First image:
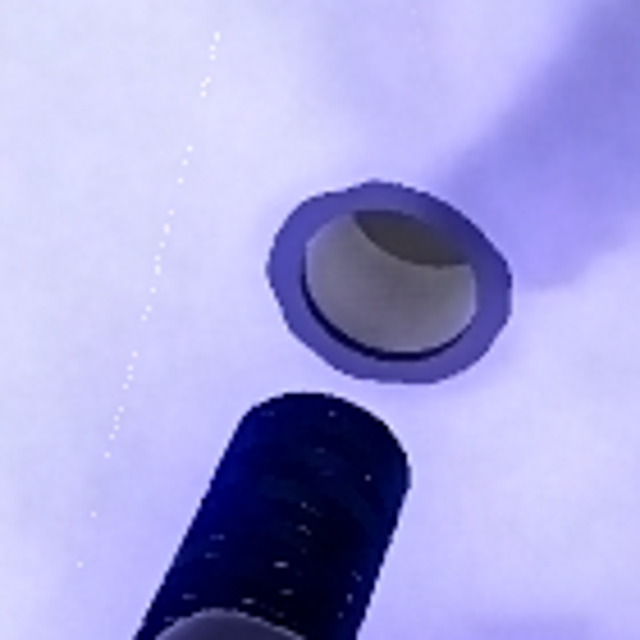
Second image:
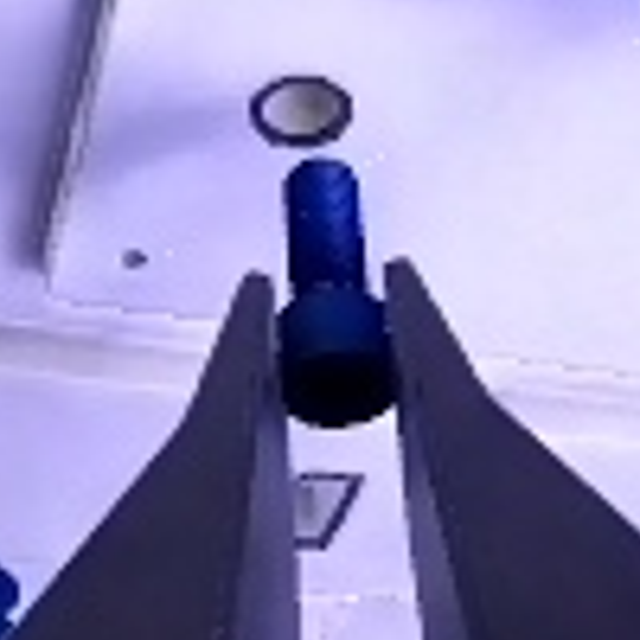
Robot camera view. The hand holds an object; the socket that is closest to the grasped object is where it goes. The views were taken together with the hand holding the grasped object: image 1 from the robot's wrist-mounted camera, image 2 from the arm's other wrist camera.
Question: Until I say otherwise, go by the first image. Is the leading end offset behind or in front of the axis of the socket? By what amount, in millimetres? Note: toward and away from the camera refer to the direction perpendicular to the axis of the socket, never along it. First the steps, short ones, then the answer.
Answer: The first image: leading end at (321,459), socket at (387,287)
The second image: leading end at (320,182), socket at (301,112)
Let g be the gap along the axis, d the offset away from the first image's camera, and s the offset to the right in the first image
s ≈ 0.4 mm
In the first image it looks 8.3 mm out along the axis: 0.57 g + 0.82 d = 8.3
In the second image it looks 7.7 mm out along the axis: 0.69 g - 0.29 d - 0.66 s = 7.7
Solving: g = 12.2 mm, d = 1.6 mm
So: Behind, 1.6 mm
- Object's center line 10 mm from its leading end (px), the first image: (260,602)
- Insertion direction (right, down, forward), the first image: [0.37, -0.50, 0.78]
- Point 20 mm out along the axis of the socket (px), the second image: (312,243)
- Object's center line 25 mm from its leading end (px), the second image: (339,365)
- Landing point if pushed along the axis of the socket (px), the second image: (313,104)
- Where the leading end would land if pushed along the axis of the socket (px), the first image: (384,316)
